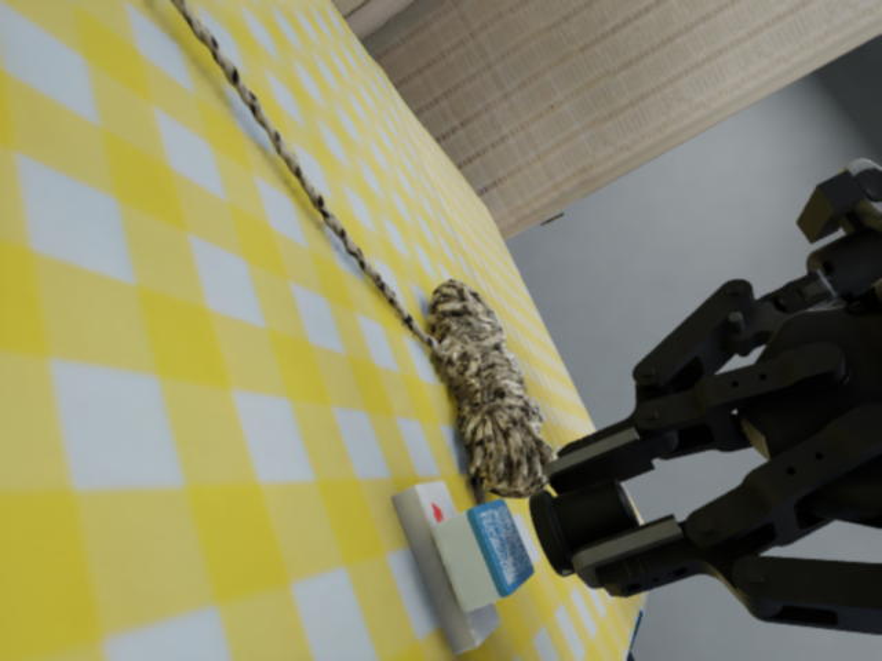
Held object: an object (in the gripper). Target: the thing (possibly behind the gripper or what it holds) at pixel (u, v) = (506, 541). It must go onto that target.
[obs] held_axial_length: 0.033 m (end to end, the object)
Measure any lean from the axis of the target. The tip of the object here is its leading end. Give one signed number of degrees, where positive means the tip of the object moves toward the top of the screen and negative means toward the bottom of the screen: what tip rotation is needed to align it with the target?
-2

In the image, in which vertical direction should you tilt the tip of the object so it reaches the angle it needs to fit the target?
Down

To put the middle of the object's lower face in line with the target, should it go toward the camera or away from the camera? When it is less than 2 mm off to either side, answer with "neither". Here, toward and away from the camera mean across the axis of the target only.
toward

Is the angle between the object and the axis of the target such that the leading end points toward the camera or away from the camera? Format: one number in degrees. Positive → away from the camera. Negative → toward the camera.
-1
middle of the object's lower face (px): (545, 535)
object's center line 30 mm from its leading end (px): (621, 507)
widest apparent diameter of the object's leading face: 89 px
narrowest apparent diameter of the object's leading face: 17 px
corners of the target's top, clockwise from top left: (472, 506), (504, 496), (536, 572), (510, 597)
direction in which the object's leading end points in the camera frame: [-0.88, 0.42, 0.23]
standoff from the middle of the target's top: 13.3 mm
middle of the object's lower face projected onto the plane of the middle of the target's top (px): (514, 548)
